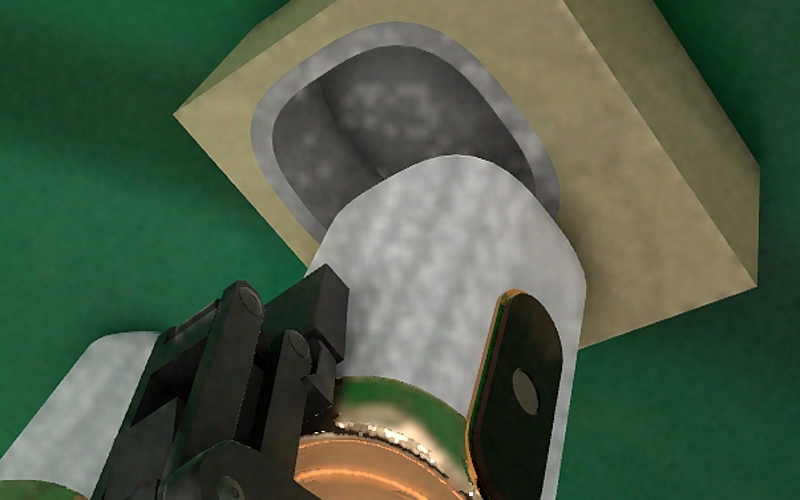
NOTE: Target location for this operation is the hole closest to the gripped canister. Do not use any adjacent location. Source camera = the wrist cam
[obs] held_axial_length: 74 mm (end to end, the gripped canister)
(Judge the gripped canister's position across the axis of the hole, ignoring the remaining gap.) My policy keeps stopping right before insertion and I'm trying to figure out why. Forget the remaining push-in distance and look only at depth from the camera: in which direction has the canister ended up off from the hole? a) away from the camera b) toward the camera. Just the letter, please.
a
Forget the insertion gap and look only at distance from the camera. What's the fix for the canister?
Move it toward the camera.
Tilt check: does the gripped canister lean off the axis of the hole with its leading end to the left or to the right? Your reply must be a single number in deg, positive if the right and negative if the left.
-2
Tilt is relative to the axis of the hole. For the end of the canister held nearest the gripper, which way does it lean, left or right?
right
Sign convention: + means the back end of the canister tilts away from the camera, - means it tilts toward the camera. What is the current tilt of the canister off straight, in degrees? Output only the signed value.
-2
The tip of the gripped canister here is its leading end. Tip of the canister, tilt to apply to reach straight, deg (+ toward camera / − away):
2°
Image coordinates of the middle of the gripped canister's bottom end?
x=456, y=261
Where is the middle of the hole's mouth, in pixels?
x=400, y=169
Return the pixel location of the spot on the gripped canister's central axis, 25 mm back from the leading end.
x=430, y=340
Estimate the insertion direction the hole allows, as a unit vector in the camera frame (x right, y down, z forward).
[0.29, -0.58, 0.76]
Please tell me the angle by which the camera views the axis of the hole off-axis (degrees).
37
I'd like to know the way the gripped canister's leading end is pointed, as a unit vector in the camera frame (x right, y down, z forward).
[0.24, -0.58, 0.78]
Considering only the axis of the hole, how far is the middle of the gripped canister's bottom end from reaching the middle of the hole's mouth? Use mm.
1.8 mm
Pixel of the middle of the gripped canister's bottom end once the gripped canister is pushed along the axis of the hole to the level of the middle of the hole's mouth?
x=458, y=256
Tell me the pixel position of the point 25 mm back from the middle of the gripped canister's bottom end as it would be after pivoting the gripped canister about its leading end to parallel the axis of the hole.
x=424, y=340
